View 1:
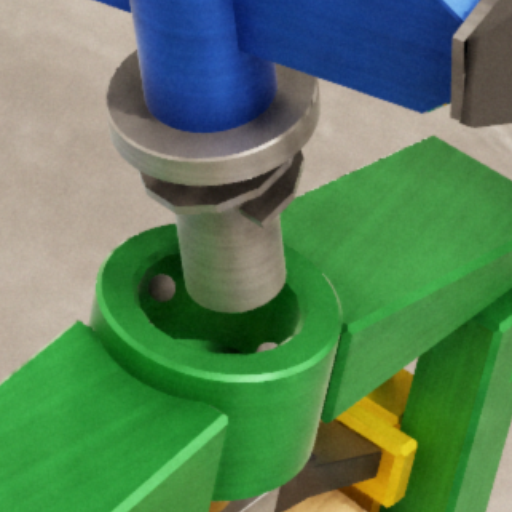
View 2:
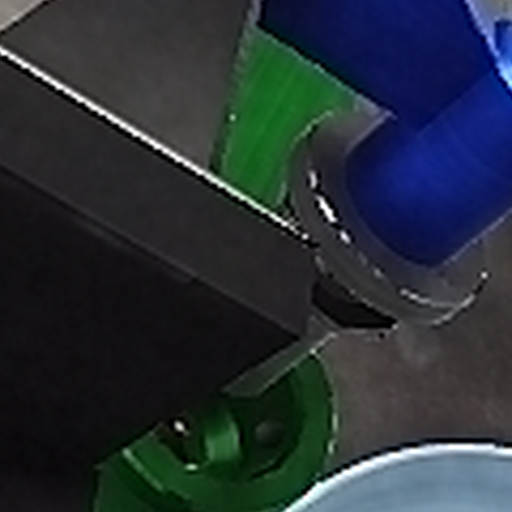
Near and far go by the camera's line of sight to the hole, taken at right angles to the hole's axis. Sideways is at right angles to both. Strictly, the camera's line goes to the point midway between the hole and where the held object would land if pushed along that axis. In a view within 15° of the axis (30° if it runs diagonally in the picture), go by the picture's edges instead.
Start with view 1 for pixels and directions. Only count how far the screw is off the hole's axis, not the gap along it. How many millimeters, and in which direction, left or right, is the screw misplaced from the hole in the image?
2 mm, right
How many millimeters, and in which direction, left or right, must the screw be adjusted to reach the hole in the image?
2 mm, left
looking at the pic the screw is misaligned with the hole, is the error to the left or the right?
to the right
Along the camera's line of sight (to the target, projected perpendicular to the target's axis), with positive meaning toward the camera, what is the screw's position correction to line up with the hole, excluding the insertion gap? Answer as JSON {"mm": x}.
{"mm": -3}
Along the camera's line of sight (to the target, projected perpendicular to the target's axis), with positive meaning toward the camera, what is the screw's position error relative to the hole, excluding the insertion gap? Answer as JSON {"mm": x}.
{"mm": 3}
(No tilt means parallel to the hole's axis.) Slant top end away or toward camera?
away
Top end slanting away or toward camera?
toward
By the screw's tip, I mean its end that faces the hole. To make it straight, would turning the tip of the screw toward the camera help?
Yes
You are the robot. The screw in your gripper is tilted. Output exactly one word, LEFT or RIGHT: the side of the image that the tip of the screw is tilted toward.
RIGHT
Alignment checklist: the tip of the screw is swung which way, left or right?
right
